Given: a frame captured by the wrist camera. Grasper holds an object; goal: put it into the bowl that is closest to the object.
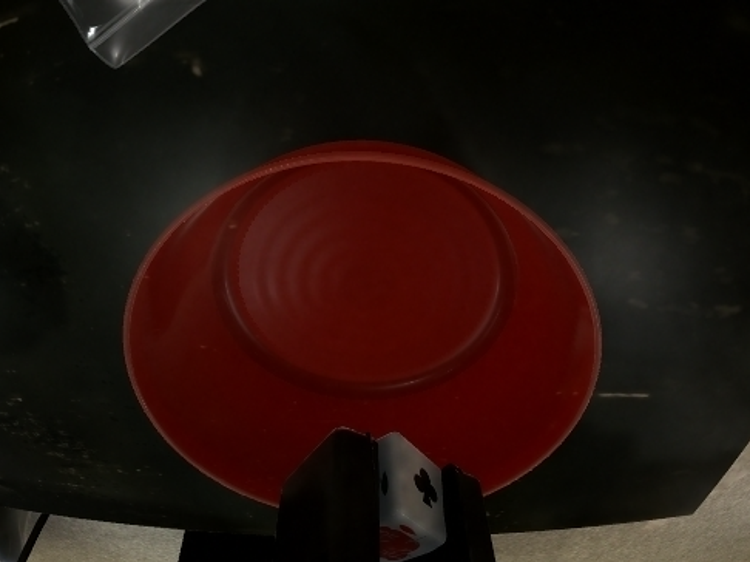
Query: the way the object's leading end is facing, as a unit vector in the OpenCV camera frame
[-0.03, -0.68, 0.73]
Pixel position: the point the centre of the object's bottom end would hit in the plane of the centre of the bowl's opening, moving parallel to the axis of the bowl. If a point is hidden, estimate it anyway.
[383, 356]
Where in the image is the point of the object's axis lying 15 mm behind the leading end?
[388, 539]
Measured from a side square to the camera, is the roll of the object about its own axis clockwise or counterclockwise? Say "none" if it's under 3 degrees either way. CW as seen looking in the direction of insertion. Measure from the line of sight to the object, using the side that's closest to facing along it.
Counterclockwise
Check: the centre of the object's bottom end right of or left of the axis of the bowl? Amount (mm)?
Right, 6 mm
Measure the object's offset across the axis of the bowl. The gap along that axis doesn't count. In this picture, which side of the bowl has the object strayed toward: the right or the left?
It has strayed toward the right.
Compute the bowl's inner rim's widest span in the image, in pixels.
467 px
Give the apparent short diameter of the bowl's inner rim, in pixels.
353 px
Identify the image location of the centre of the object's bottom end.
[385, 466]
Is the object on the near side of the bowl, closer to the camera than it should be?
Yes
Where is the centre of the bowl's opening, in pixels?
[359, 396]
